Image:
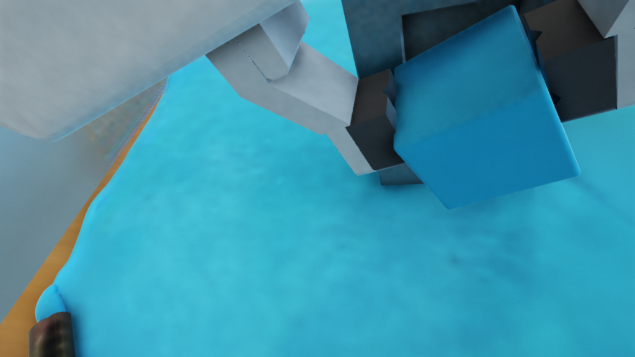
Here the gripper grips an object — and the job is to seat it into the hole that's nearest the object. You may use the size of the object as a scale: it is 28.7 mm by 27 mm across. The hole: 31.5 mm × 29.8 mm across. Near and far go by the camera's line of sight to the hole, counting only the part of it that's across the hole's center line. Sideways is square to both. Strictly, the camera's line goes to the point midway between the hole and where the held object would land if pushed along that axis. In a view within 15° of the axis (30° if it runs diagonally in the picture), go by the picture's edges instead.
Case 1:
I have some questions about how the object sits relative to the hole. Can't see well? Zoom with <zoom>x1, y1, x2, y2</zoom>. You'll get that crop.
<zoom>340, 0, 610, 270</zoom>
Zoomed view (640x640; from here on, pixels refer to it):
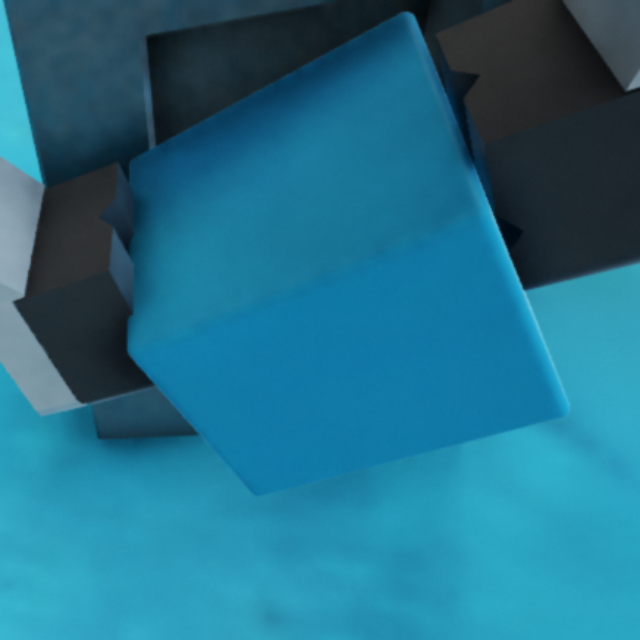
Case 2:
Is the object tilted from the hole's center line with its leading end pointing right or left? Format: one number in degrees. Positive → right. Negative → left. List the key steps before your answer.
Leading end at (307, 183)
20 mm back along its center line: (333, 315)
If it were straight, that would be at (332, 317)
The difference has a component of 1.5 px right
At about 11.77 px/mm, that's 1.5 / 11.77 = 0.1 mm
Its rear end leans asin(0.1 / 20) = 0° that way
Answer: 0
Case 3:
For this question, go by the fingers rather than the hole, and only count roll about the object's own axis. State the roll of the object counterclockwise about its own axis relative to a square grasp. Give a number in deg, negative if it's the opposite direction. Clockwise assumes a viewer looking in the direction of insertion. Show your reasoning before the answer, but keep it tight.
Across its leading end, its midline runs from (185, 240) to (454, 115)
Square in the fingers, that would run from (178, 229) to (458, 130)
So it's rolled about 8° counterclockwise
Answer: 8
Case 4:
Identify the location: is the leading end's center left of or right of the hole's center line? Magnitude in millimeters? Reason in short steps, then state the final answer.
Leading end at (307, 183), hole at (296, 138)
Gap along the axis ≈ 5.7 mm
Pushed straight in, it lands at (301, 151)
Its miss has a component of 3.0 px right
Scale that way ≈ 9.97 px/mm
Offset = 3.0 / 9.97 = 0.3 mm
Answer: Right, 0.3 mm
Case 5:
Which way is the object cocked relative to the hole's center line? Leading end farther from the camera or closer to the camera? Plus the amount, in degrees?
Farther, 1°
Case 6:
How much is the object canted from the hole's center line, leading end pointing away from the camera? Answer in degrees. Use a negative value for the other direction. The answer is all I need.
1
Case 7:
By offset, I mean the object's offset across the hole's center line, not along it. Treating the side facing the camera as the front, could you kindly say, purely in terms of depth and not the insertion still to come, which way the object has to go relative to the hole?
Toward the front
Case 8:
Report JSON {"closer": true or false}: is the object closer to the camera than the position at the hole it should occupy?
{"closer": false}
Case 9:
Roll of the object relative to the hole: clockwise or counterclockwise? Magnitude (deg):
Counterclockwise, 25°
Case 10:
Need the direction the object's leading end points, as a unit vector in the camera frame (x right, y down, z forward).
[0.14, -0.79, 0.60]
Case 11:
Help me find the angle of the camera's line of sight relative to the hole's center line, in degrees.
36°
